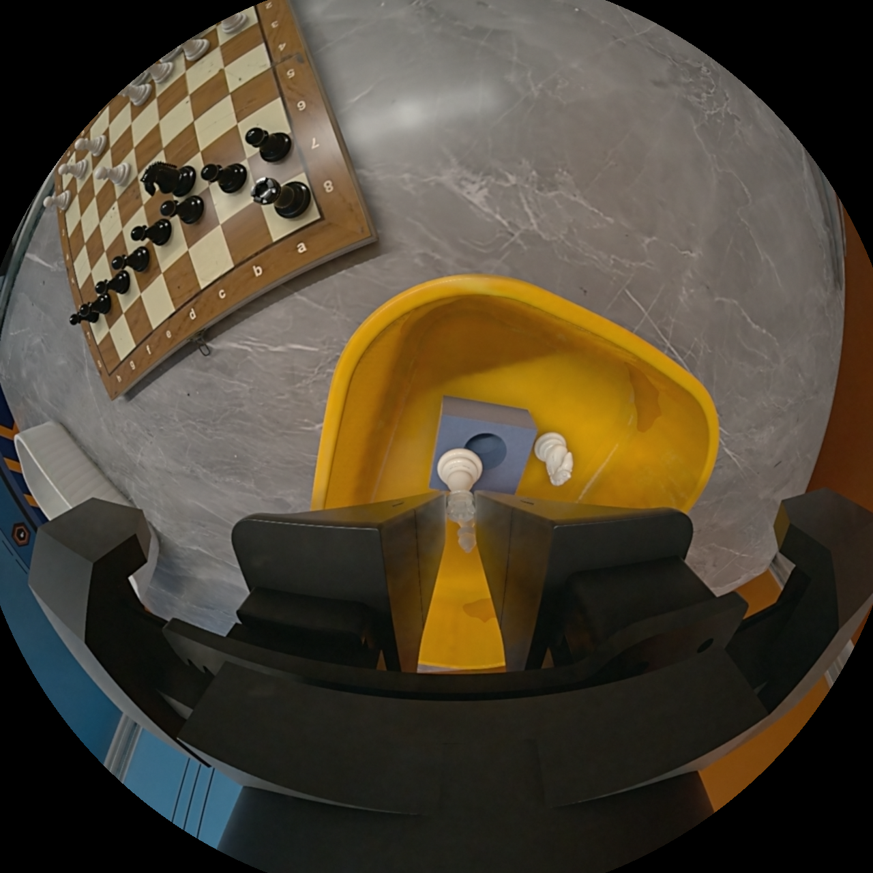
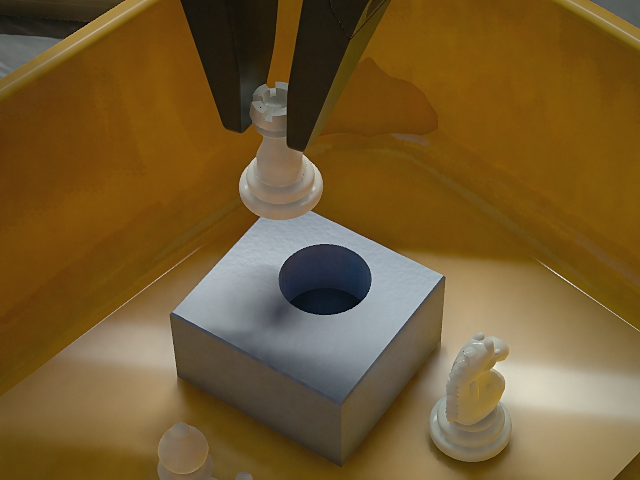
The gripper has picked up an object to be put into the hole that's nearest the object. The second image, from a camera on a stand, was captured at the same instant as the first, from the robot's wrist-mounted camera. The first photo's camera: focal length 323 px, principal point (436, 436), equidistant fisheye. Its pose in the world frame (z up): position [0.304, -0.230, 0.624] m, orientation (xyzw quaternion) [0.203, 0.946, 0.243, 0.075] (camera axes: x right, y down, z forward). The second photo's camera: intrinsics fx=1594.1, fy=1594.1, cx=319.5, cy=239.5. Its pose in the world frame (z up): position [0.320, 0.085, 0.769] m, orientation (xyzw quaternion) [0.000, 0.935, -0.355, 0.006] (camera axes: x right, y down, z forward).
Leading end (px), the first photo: (459, 466)
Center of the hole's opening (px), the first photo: (485, 452)
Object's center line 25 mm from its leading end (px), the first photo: (460, 505)
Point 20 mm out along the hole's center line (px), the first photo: (488, 477)
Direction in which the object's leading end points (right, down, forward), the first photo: [0.05, -0.49, 0.87]
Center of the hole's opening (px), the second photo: (325, 278)
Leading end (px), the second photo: (281, 191)
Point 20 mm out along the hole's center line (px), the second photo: (324, 219)
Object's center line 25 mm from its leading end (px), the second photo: (277, 109)
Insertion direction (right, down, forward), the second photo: [0.01, 0.66, 0.75]
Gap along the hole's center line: 18.8 mm
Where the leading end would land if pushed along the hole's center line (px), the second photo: (283, 247)
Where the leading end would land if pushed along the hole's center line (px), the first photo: (459, 443)
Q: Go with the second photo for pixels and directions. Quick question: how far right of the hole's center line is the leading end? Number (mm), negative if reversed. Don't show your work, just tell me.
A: -9.3
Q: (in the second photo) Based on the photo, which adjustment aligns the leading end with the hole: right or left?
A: Right
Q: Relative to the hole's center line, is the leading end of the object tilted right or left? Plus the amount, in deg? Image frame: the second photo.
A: Right, 0.4 degrees
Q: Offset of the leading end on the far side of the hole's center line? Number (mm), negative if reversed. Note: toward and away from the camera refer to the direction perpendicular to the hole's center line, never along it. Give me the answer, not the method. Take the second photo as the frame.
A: 9.7
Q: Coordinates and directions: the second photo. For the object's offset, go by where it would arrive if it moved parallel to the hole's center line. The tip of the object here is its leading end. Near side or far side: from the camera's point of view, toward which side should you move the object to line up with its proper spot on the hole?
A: Near side
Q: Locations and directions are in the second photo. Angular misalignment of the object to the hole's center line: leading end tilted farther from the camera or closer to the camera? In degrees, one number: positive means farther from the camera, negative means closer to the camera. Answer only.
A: 0.1
